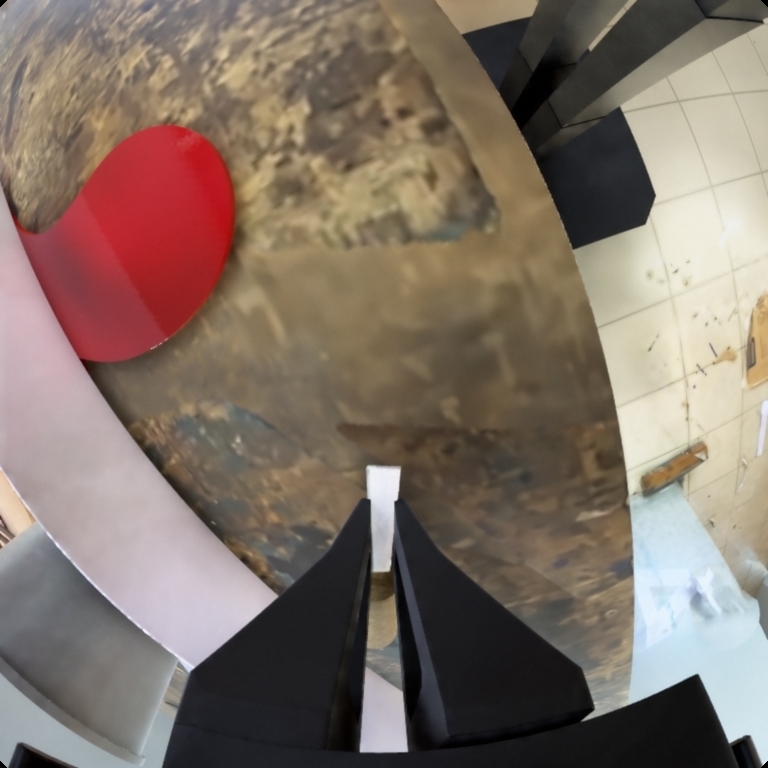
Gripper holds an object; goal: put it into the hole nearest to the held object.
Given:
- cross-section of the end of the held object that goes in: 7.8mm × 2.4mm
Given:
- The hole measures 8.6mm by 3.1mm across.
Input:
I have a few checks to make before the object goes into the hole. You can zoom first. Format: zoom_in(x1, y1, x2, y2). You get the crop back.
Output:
zoom_in(320, 490, 440, 610)
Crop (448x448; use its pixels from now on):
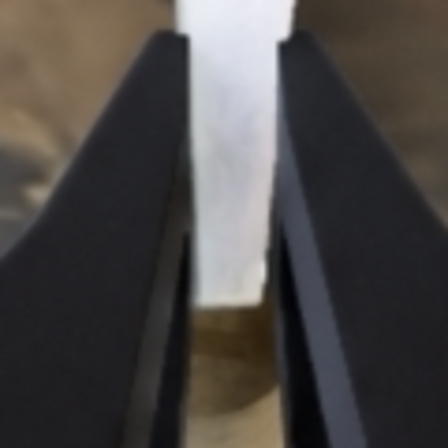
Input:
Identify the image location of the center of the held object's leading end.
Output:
[226, 303]
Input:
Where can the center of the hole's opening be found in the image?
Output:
[199, 341]
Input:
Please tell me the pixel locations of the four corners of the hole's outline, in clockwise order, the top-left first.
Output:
[155, 321], [250, 333], [245, 361], [148, 347]
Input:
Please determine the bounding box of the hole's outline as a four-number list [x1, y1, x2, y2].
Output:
[148, 321, 250, 361]
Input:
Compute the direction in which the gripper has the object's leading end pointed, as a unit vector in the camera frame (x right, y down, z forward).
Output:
[-0.02, 0.98, 0.20]
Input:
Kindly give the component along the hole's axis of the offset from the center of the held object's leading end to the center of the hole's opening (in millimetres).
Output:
5.4 mm
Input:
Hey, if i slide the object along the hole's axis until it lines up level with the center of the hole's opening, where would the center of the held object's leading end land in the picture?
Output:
[226, 339]
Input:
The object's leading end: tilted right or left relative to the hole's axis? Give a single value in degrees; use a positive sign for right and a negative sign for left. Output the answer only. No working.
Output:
-1
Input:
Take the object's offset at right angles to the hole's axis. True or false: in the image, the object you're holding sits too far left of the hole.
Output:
False
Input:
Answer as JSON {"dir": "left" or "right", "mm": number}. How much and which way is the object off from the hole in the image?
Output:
{"dir": "right", "mm": 2.3}
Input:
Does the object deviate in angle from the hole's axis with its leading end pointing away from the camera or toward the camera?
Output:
Toward
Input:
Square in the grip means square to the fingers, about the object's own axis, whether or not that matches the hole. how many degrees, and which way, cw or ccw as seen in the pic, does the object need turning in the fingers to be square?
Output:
9° ccw
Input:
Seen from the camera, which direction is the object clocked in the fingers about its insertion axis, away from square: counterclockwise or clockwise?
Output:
clockwise
